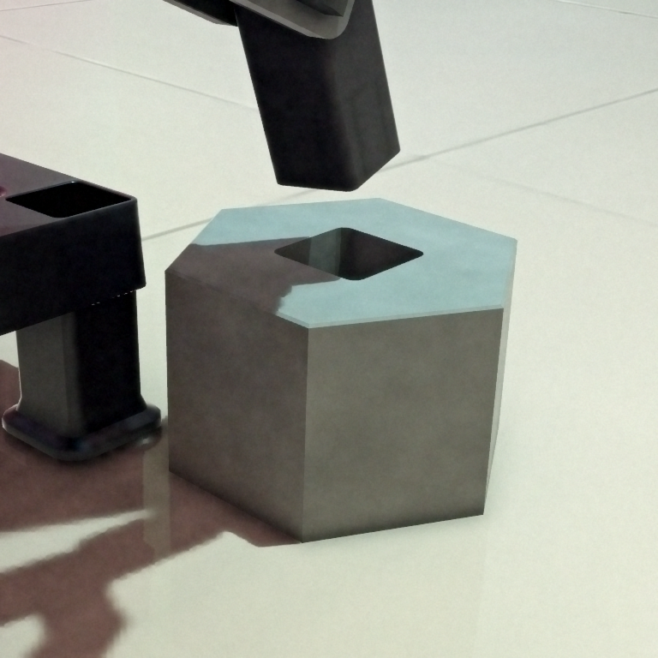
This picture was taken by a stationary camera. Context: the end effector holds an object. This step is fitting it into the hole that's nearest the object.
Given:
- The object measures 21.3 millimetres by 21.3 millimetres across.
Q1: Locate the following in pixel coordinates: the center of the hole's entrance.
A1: (349, 252)

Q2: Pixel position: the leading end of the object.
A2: (339, 167)

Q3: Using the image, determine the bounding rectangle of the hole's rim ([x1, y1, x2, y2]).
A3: [269, 225, 428, 282]

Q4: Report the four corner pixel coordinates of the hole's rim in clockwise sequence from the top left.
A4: (269, 251), (343, 225), (428, 253), (355, 282)

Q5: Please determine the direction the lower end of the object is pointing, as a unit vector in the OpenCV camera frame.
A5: [0.20, 0.84, 0.51]

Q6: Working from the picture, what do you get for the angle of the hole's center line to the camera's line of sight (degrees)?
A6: 69°

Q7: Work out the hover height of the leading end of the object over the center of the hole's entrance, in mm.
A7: 21 mm

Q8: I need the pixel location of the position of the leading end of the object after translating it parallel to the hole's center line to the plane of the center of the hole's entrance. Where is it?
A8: (335, 257)

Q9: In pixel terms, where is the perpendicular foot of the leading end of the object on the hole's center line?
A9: (353, 163)

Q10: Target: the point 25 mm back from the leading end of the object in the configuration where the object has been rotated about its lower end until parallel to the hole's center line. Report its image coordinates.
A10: (343, 52)

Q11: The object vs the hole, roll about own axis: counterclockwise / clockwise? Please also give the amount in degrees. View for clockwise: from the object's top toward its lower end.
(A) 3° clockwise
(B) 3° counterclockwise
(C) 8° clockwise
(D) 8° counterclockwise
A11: D

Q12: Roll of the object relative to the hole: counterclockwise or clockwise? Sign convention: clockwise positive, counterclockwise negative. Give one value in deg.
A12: -8

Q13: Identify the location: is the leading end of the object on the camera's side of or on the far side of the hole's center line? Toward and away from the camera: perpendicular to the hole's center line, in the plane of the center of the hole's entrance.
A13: Camera's side

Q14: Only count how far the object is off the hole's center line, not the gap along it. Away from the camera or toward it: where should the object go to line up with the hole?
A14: Away from it

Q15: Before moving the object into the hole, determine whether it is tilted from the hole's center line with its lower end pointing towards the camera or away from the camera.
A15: Away

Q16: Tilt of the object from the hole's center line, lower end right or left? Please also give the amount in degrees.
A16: Right, 13°

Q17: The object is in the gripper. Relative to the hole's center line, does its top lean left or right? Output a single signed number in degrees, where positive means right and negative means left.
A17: -13
